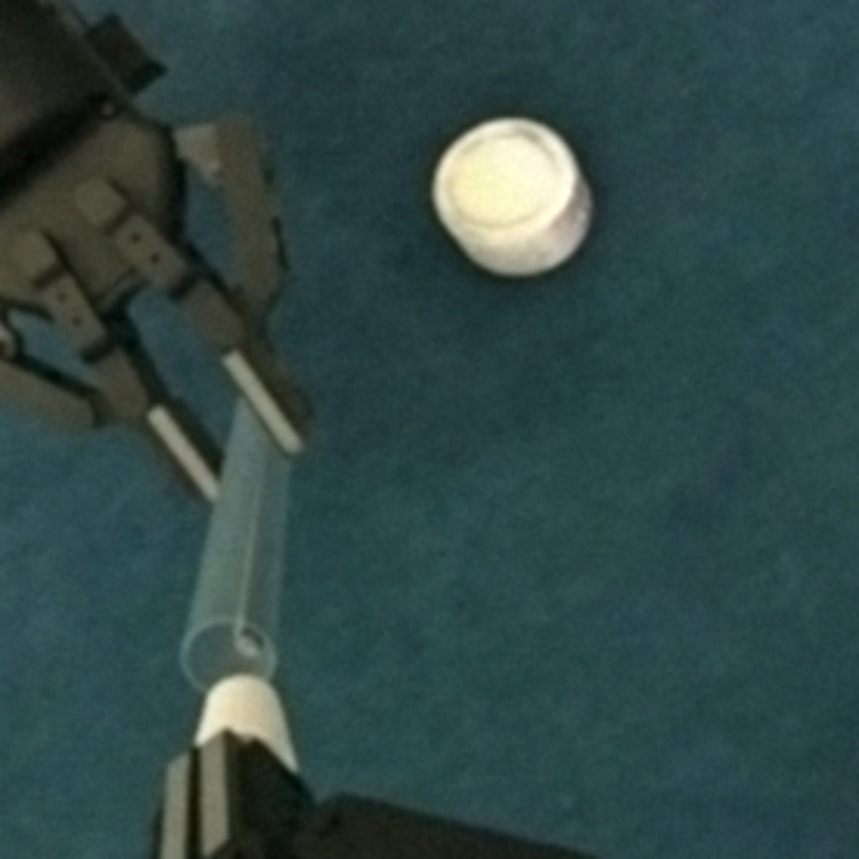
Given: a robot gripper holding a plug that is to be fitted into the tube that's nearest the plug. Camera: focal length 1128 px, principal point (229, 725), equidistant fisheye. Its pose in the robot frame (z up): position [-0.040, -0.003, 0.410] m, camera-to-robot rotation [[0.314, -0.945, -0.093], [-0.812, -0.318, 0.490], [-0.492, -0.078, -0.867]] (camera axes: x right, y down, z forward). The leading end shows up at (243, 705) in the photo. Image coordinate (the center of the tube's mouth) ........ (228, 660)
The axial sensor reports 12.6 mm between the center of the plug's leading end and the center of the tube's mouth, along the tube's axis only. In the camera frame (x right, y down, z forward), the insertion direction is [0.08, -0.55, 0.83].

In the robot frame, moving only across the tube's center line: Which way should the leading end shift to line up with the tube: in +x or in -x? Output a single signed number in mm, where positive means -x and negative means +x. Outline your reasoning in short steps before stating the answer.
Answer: Move right ≈ -4.6 mm, along [0.18, -0.85, -0.50]
Move away from the camera ≈ -3.3 mm, along [-0.87, 0.10, -0.49]
x: -4.6 × 0.18 + -3.3 × -0.87 = 2.0 mm
=> -2.0

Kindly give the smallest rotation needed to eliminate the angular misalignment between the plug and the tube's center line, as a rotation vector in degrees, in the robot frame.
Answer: [-3, 0, -2]

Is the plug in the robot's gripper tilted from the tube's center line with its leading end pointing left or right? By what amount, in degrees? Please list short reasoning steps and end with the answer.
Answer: Leading end at (243, 705)
10 mm back along its center line: (243, 731)
If it were straight, that would be at (240, 731)
The difference has a component of 3.1 px right
At about 4.82 px/mm, that's 3.1 / 4.82 = 0.6 mm
Its tail end leans asin(0.6 / 10) = 3° that way, so its leading end points left
=> 3° left

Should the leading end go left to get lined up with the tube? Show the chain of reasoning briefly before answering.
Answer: Leading end at (243, 705), tube at (228, 660)
Gap along the axis ≈ 12.6 mm
Pushed straight in, it lands at (247, 675)
Its miss has a component of 20.7 px right
Scale that way ≈ 4.47 px/mm
Offset = 20.7 / 4.47 = 4.6 mm
=> yes

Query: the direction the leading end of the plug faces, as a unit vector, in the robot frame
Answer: [0.44, 0.57, -0.69]

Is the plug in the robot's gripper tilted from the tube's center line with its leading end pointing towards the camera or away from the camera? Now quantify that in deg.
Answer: 1° away

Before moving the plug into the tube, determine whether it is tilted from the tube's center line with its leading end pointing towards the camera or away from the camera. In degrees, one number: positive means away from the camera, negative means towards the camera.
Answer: +1

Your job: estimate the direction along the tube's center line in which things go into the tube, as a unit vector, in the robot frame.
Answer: [0.46, 0.52, -0.72]

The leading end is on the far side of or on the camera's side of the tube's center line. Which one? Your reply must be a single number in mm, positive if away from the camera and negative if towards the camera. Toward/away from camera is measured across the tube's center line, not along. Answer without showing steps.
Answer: +3.3

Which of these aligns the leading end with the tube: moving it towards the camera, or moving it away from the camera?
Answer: towards

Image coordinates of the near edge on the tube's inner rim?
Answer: (233, 623)

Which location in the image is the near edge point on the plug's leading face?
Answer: (247, 674)

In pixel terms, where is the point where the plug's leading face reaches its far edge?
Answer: (239, 735)

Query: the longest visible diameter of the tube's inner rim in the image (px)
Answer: 83

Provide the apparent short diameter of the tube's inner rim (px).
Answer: 72

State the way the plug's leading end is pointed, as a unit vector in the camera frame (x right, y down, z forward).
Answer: [0.01, -0.54, 0.84]

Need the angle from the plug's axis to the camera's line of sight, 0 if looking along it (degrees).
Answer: 32

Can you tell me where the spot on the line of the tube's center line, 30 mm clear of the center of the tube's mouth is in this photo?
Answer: (216, 734)
